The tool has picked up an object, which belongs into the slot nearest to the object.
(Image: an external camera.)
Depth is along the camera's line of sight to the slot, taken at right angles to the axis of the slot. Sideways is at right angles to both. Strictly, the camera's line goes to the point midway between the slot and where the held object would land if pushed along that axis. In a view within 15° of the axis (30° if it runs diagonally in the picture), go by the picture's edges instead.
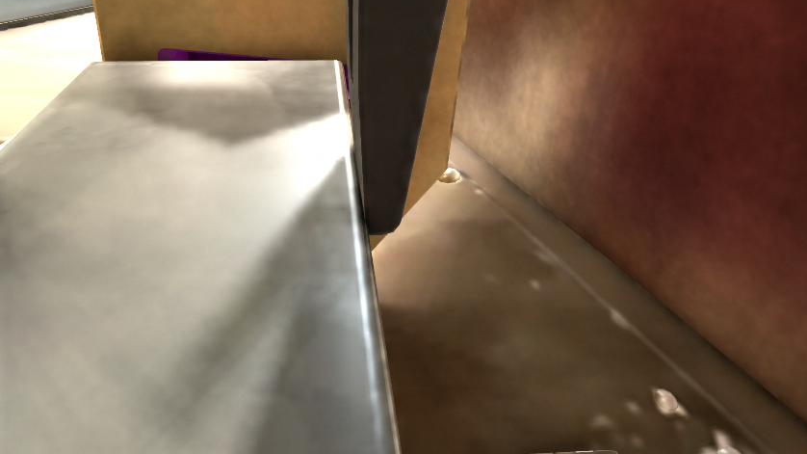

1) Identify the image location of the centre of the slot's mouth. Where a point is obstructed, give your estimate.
(293, 78)
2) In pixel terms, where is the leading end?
(224, 75)
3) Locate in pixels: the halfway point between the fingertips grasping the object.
(170, 235)
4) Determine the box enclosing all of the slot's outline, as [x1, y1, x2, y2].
[169, 50, 405, 102]
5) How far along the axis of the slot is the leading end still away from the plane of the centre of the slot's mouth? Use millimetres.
6.0 mm
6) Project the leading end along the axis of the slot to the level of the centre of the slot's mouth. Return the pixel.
(231, 63)
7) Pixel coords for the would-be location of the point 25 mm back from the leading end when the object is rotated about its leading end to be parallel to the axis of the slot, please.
(184, 142)
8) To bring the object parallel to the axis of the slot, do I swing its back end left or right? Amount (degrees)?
3.3° left
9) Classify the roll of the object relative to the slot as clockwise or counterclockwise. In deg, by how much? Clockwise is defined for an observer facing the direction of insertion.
4.5° counterclockwise
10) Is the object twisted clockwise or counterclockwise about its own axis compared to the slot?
counterclockwise
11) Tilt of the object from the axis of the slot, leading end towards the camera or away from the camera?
away
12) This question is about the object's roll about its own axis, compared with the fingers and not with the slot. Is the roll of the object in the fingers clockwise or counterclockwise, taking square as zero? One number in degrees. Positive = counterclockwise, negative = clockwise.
-1.3
